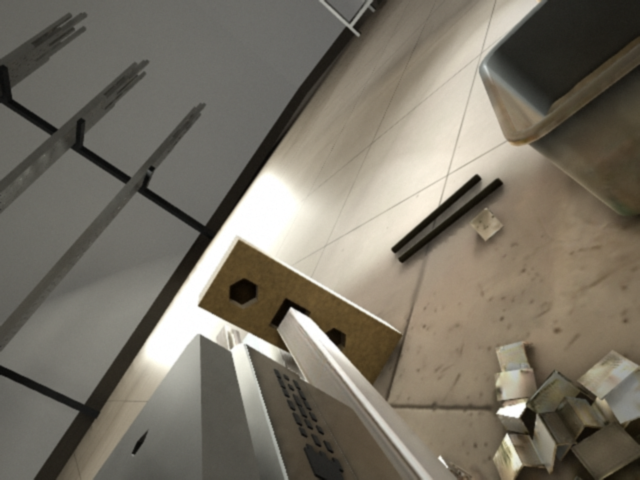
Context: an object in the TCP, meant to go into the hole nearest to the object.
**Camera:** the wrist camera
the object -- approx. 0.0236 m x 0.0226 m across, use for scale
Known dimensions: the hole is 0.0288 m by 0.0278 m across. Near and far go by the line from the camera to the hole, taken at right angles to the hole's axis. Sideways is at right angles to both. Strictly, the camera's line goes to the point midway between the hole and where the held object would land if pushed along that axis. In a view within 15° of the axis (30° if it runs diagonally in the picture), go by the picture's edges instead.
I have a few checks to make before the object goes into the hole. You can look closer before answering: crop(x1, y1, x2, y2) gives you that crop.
crop(240, 280, 340, 380)
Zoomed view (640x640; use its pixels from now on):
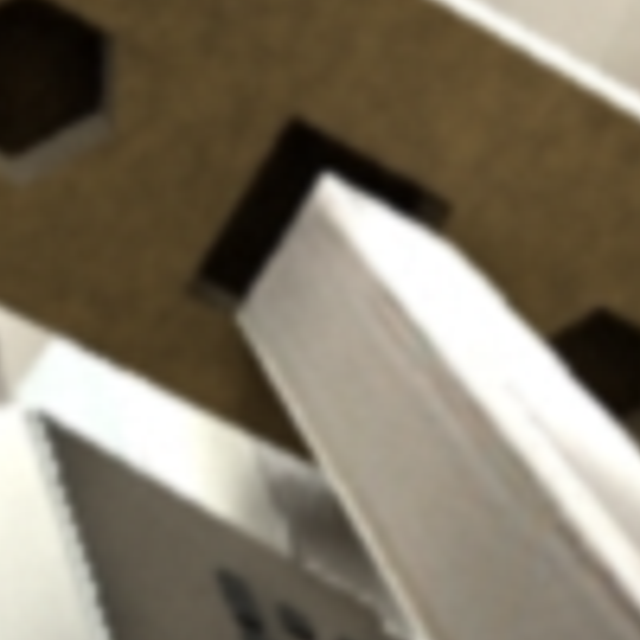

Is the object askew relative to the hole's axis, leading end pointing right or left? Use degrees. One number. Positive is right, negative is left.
-2

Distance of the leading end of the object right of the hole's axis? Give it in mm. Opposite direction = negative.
+0.6

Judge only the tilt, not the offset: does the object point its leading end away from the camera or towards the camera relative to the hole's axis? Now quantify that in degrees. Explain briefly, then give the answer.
Leading end at x=346, y=282
50 mm back along its center line: x=434, y=401
If it were straight, that would be at x=427, y=414
The difference has a component of 7.2 px towards the camera
At about 7.6 px/mm, that's 7.2 / 7.6 = 0.9 mm
Its rear end leans asin(0.9 / 50) = 1° that way, so its leading end points away from the camera
=> Away, 1°

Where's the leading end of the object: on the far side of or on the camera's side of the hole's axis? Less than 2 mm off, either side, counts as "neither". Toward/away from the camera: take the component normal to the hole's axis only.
Far side

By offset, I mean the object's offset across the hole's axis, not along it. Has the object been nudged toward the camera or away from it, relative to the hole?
Away from it

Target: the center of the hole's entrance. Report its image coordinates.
x=321, y=248

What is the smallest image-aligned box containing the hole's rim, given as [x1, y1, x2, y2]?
[182, 114, 456, 380]

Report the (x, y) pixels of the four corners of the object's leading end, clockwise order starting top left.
x=324, y=172, x=456, y=248, x=368, y=392, x=234, y=318

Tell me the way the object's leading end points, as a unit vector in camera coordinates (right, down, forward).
[-0.27, -0.09, 0.96]

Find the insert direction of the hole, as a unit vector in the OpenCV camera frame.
[-0.26, -0.12, 0.96]

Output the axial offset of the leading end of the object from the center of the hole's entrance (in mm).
1.8 mm

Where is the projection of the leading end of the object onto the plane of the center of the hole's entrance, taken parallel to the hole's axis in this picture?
x=344, y=278
